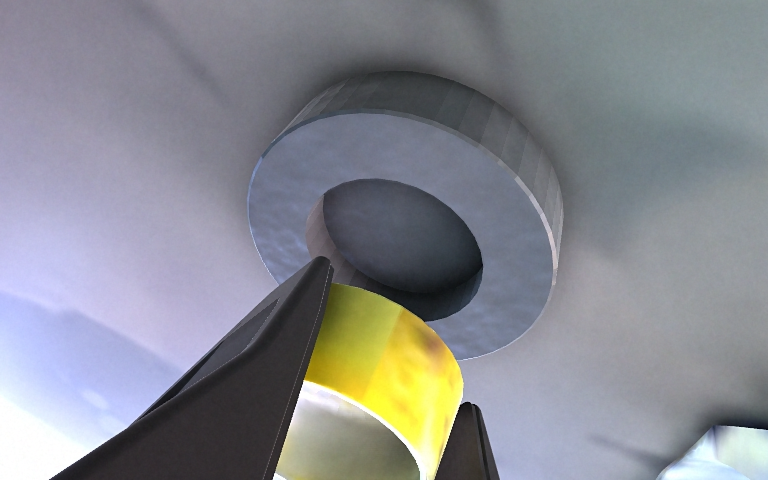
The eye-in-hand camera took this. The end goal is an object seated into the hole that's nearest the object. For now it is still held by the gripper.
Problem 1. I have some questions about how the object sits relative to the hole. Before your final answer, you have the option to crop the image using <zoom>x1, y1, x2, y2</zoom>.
<zoom>200, 30, 650, 480</zoom>
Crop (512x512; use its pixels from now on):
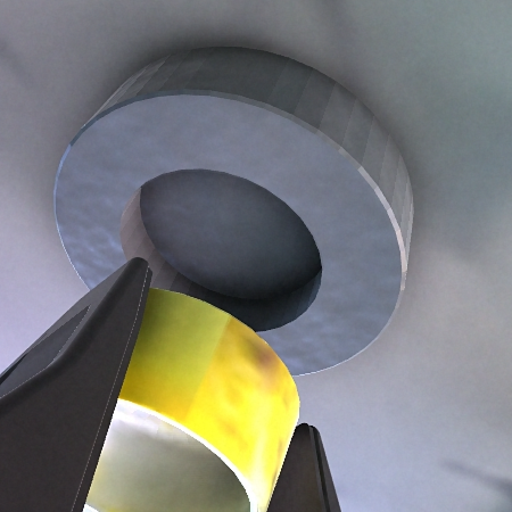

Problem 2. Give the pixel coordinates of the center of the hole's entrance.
(216, 258)

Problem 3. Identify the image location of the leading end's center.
(179, 373)

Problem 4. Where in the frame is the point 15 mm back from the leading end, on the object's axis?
(141, 457)

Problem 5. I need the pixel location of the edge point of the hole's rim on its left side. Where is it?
(121, 214)

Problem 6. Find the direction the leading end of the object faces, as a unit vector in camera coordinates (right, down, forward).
[0.32, -0.63, 0.71]

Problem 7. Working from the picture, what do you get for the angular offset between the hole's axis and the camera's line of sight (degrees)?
45°

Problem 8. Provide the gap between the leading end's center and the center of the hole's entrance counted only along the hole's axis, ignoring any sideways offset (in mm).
32.1 mm

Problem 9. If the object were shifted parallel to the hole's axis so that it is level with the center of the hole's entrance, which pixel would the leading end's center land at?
(235, 245)

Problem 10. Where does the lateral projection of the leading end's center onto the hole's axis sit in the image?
(158, 384)

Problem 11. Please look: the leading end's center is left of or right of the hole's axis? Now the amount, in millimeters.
Right, 2.4 mm

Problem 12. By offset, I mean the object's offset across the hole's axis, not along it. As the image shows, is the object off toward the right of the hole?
Yes

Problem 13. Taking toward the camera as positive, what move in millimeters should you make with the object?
-5.3 mm

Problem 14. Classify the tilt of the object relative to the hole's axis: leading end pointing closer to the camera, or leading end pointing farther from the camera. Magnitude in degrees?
Closer, 1°

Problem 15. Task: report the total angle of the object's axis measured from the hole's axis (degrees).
1°
